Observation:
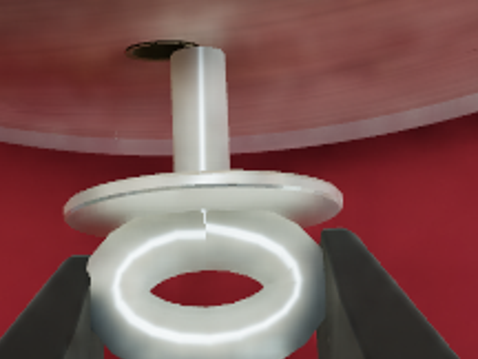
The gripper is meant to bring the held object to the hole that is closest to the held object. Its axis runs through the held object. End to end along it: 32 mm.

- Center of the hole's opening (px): [162, 53]
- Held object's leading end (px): [197, 55]
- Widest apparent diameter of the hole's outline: 60 px
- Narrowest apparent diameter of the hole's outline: 14 px
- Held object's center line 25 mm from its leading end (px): [207, 305]
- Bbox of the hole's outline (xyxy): [132, 45, 192, 60]
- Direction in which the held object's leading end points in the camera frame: [-0.05, -0.92, 0.40]
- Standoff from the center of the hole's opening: 1.0 mm
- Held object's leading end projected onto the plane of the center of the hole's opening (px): [197, 46]
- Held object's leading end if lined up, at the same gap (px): [163, 61]

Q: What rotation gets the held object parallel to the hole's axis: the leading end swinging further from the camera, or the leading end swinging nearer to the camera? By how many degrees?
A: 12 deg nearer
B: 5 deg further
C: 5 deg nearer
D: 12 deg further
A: C
